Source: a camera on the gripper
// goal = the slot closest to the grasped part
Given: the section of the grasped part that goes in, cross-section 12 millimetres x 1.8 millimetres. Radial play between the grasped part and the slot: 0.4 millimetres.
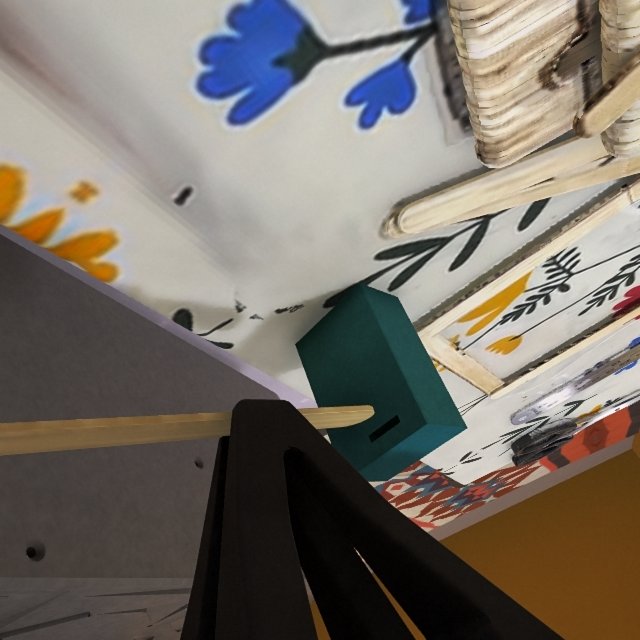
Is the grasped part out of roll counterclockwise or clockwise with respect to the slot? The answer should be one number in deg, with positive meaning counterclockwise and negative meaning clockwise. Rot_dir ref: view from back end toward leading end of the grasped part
-8
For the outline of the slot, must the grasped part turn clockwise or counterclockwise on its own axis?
counterclockwise
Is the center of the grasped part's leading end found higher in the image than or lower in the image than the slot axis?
higher
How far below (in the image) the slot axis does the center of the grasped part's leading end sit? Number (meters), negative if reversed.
-0.0035
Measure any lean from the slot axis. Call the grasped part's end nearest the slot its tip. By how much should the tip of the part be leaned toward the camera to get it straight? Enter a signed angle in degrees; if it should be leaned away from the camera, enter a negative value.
-4°
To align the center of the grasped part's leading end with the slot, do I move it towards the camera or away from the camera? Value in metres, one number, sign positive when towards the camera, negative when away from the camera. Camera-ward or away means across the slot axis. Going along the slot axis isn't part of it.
-0.0018
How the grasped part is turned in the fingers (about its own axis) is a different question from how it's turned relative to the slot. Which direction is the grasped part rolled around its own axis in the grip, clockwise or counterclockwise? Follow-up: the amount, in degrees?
11 degrees clockwise
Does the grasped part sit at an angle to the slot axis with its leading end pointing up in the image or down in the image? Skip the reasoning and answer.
up
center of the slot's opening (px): (384, 429)
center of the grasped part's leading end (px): (368, 415)
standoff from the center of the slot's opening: 0.0099 m
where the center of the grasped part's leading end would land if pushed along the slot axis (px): (389, 417)
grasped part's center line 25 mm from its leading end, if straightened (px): (305, 408)
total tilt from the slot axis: 8 degrees
